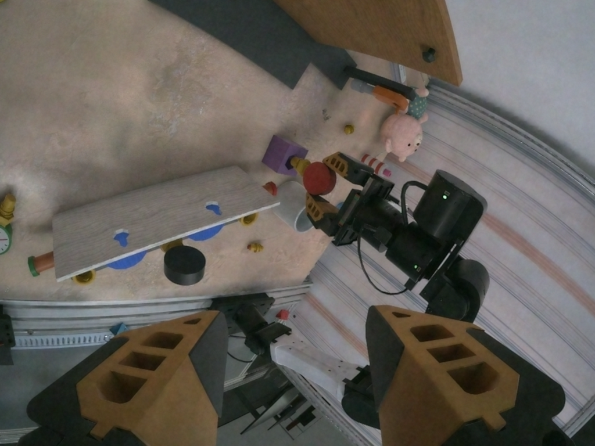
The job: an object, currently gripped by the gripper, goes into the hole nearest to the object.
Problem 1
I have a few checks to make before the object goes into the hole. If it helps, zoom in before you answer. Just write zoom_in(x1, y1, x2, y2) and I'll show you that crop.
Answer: zoom_in(230, 100, 330, 200)
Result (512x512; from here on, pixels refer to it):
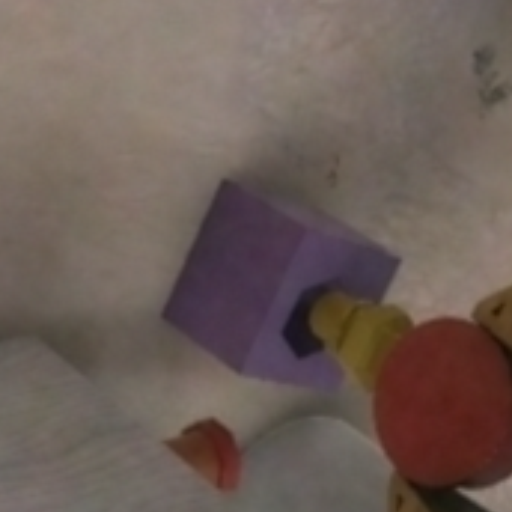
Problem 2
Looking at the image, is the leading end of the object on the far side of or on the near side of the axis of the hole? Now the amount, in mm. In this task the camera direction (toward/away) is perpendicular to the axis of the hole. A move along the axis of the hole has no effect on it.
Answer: Near side, 1.0 mm
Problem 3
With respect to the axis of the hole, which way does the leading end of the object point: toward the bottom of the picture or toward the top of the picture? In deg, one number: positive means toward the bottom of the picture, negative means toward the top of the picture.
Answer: -0.7
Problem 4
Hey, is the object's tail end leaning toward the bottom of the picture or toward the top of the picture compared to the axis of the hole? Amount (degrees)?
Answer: Down, 0.7°
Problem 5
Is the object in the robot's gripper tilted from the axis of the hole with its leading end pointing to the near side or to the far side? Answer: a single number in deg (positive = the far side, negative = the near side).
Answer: -0.6
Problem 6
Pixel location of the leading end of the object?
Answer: (326, 311)
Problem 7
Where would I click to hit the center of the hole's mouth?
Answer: (318, 318)
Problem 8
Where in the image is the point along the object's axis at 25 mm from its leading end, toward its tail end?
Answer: (379, 348)
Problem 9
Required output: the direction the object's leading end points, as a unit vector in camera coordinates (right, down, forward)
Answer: [-0.64, -0.57, 0.51]
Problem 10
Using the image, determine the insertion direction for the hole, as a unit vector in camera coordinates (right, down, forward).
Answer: [-0.64, -0.56, 0.52]
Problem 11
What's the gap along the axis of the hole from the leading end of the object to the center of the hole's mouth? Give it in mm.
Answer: 1.8 mm
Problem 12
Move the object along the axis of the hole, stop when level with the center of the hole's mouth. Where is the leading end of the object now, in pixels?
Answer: (322, 309)
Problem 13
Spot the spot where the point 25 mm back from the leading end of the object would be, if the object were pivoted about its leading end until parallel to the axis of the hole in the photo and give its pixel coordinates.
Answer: (379, 347)
